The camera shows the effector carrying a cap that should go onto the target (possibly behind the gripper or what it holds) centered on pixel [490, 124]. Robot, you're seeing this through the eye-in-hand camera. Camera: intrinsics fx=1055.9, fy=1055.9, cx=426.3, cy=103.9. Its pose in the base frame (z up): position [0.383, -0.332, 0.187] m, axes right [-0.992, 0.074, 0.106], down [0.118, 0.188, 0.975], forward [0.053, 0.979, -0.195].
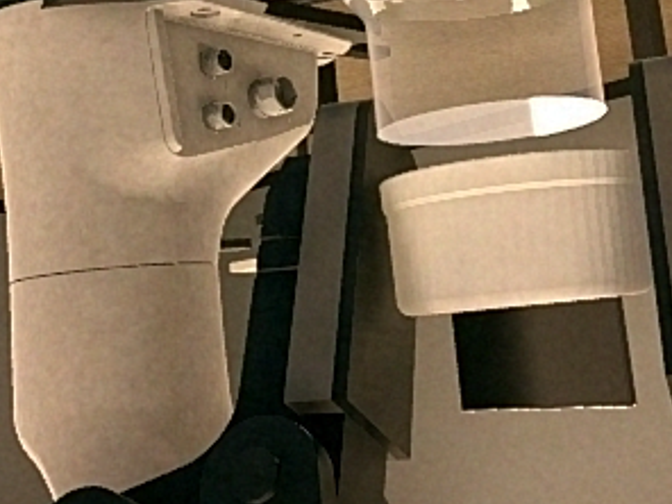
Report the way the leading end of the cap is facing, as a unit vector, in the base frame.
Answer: [-0.01, 0.00, -1.00]

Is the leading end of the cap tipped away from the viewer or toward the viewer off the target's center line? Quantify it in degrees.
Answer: 0 degrees

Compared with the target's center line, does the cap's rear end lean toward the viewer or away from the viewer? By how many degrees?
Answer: 0 degrees

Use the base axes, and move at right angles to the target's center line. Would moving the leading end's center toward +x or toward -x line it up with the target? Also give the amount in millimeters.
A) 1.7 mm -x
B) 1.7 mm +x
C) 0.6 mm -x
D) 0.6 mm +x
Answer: B

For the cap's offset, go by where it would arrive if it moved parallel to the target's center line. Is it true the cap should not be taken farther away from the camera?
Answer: Yes

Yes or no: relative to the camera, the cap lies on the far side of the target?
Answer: Yes

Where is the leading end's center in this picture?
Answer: (511,172)

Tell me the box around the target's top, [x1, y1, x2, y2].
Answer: [378, 98, 604, 145]

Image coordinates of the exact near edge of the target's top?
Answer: (487,102)

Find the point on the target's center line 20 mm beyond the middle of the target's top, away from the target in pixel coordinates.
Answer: (513,310)

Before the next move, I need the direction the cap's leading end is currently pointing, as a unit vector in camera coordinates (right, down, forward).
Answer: [-0.10, -0.98, 0.19]

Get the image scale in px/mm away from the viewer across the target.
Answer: 1.6

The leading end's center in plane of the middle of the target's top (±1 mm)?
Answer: No

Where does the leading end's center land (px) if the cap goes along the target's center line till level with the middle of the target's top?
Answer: (506,133)

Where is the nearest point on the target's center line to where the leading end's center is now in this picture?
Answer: (495,165)
